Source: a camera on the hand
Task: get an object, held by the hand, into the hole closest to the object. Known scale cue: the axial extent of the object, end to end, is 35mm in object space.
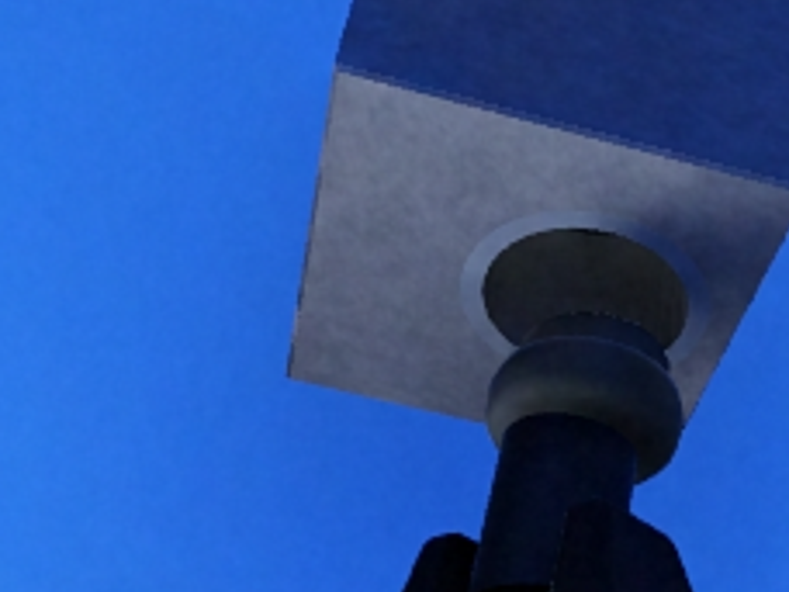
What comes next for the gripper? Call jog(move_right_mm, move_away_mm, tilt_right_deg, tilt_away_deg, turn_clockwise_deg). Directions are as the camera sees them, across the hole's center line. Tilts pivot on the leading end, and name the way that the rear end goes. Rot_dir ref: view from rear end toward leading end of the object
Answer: jog(-1.6, 2.0, 1, 0, 0)
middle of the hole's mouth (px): (585, 302)
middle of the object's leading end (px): (595, 353)
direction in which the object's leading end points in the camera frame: [0.13, -0.80, 0.59]
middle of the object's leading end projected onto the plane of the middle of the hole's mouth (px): (601, 291)
